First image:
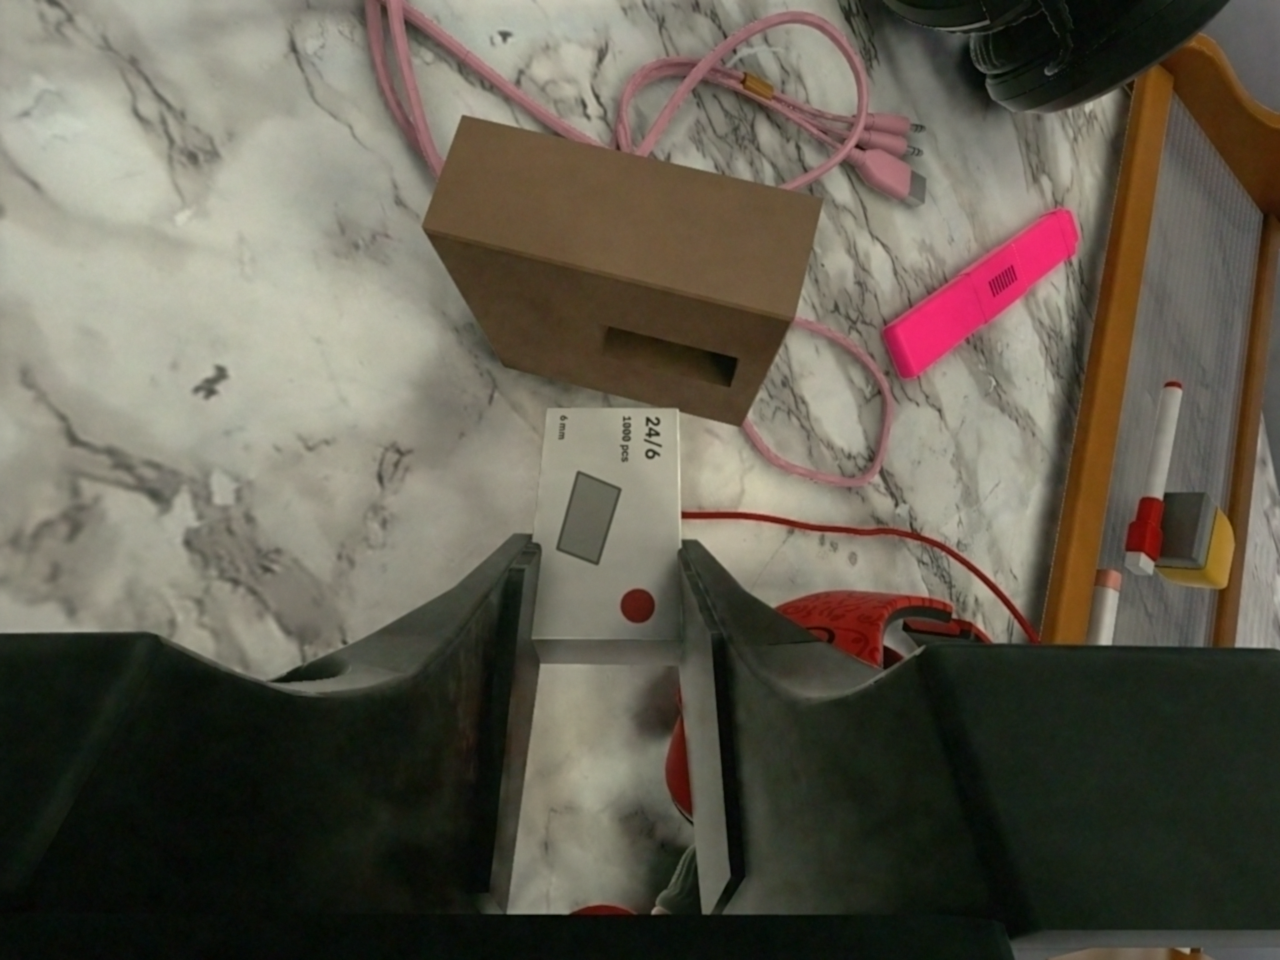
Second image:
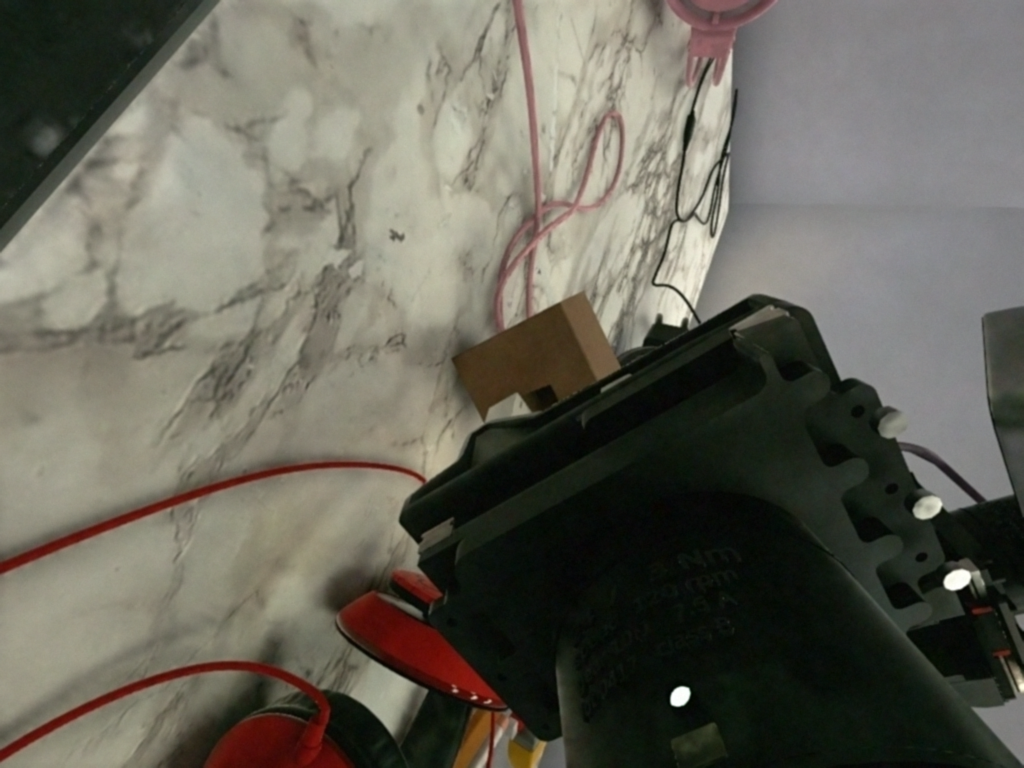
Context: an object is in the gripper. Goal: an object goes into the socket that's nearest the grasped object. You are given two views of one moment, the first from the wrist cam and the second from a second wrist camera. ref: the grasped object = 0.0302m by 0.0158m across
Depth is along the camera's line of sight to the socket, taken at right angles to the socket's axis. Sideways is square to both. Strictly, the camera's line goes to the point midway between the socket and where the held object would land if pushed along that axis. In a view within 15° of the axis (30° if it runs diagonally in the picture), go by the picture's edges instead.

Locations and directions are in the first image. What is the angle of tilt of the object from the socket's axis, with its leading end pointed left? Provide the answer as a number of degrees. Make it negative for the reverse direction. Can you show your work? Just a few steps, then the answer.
Leading end at [613, 427]
50 mm back along its center line: [605, 630]
If it were straight, that would be at [554, 635]
The difference has a component of 46.6 px right
At about 4.72 px/mm, that's 46.6 / 4.72 = 9.9 mm
Its tail end leans asin(9.9 / 50) = 11° that way, so its leading end points left
So: 11
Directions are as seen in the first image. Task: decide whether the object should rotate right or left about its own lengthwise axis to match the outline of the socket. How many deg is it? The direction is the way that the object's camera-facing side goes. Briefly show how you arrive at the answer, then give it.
Across its leading end, its midline runs from [550, 427] to [677, 428]
Matched to the socket, that would run from [550, 425] to [677, 429]
So it's rolled about 2° left
So: 2° right
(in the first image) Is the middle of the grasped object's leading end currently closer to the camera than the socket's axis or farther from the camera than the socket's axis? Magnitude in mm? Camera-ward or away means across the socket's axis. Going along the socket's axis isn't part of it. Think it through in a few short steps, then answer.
The first image: leading end at [613, 427], socket at [665, 356]
The second image: leading end at [521, 424], socket at [550, 421]
Let g be the gap along the axis, d the offset away from the first image's camera, and s the offset to the right in the first image
s ≈ -7.2 mm
In the first image it looks 19.2 mm out along the axis: 0.93 g + 0.36 d + 0.01 s = 19.2
In the second image it looks 11.3 mm out along the axis: 0.61 g + 0.73 d + 0.32 s = 11.3
Solving: g = 20.0 mm, d = 2.0 mm
So: 2.0 mm farther
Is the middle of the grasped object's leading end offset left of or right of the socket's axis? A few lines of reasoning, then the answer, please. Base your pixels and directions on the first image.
Leading end at [613, 427], socket at [665, 356]
Gap along the axis ≈ 19.9 mm
Pushed straight in, it lands at [635, 351]
Its miss has a component of 29.9 px left
Scale that way ≈ 4.14 px/mm
Offset = 29.9 / 4.14 = 7.2 mm
So: left
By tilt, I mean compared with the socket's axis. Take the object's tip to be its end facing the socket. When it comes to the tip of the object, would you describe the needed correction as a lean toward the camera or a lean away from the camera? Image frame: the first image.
Toward
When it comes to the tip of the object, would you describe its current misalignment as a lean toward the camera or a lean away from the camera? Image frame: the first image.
Away
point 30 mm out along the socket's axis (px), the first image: [632, 474]
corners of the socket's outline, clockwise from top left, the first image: [593, 322], [740, 358], [730, 387], [599, 355]
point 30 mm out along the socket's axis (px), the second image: [519, 447]
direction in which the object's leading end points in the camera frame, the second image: [0.11, -0.41, 0.91]
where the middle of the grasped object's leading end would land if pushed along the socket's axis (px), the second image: [541, 408]
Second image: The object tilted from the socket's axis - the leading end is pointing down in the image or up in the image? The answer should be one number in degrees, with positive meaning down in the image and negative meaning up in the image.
-19
